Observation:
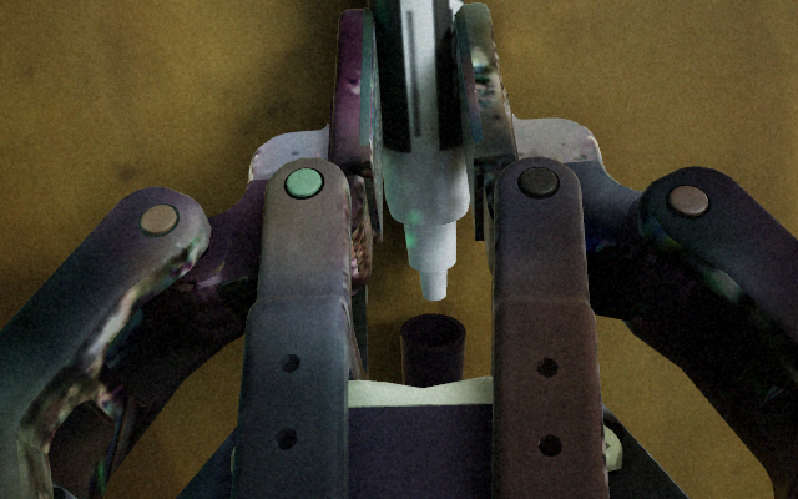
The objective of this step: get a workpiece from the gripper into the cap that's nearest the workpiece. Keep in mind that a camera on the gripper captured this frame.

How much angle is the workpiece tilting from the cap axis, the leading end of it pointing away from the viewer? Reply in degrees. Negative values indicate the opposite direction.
1
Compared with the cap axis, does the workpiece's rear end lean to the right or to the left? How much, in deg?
4° left
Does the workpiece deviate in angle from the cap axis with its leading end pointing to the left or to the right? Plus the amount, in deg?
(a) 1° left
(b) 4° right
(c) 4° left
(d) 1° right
b
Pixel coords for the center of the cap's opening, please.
(433, 331)
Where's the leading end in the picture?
(434, 294)
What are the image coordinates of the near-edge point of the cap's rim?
(432, 347)
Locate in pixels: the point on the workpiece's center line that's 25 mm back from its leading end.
(427, 187)
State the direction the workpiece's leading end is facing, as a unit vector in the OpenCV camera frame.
[0.07, 0.88, 0.48]
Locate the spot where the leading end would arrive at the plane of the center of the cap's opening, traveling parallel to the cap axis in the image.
(434, 331)
